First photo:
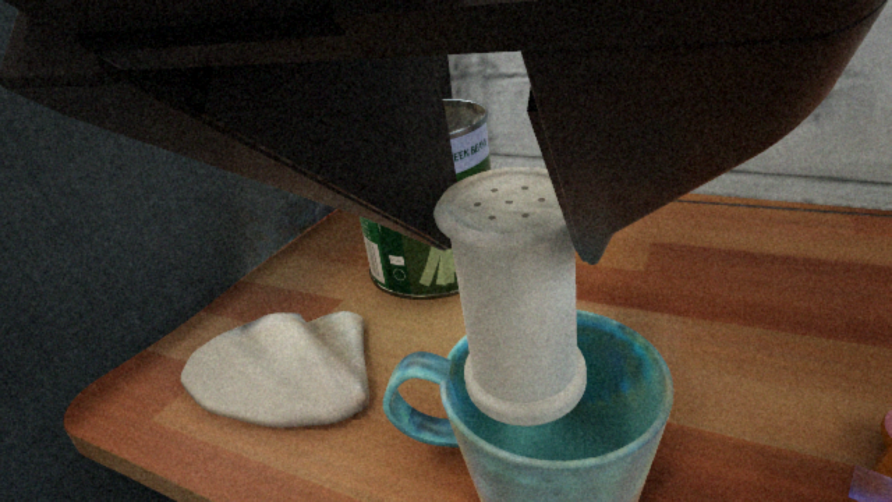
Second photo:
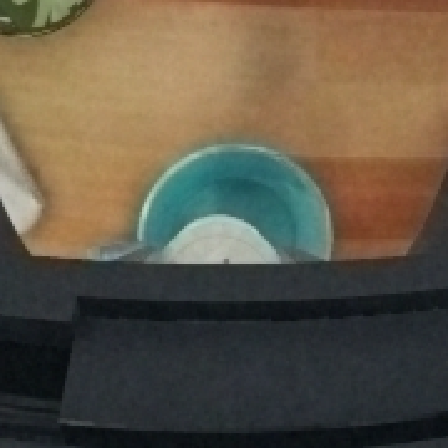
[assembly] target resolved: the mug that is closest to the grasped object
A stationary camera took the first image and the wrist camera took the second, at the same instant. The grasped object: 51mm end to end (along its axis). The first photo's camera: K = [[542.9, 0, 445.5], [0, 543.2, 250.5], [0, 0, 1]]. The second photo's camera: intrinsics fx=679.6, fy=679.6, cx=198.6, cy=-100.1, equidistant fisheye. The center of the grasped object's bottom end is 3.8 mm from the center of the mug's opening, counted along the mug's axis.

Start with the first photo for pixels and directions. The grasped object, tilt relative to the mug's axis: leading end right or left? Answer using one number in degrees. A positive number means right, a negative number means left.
1
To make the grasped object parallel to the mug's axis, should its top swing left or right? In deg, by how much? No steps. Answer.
1° right
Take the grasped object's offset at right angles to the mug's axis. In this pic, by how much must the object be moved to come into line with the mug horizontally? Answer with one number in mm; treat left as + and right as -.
-6.8 mm
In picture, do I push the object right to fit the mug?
Yes
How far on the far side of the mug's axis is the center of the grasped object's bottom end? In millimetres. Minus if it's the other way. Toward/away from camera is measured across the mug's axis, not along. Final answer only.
-6.5
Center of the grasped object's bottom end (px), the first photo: [525, 378]
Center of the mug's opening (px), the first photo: [551, 372]
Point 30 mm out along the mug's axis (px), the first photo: [548, 273]
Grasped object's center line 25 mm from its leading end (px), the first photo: [518, 301]
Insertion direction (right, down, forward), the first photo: [0.12, 0.87, 0.48]
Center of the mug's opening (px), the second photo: [235, 236]
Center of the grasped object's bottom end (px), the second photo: [218, 262]
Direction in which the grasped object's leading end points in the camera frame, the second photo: [0.03, 0.41, 0.91]
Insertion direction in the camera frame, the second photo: [0.04, 0.49, 0.87]
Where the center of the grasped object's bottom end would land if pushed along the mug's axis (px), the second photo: [219, 262]
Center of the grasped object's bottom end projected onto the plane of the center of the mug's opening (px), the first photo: [525, 390]
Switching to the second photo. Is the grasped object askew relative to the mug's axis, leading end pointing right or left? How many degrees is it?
0°
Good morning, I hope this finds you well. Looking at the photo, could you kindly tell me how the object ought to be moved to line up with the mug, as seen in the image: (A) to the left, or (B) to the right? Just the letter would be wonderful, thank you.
B
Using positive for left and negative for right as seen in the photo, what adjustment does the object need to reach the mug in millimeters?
-4.9 mm
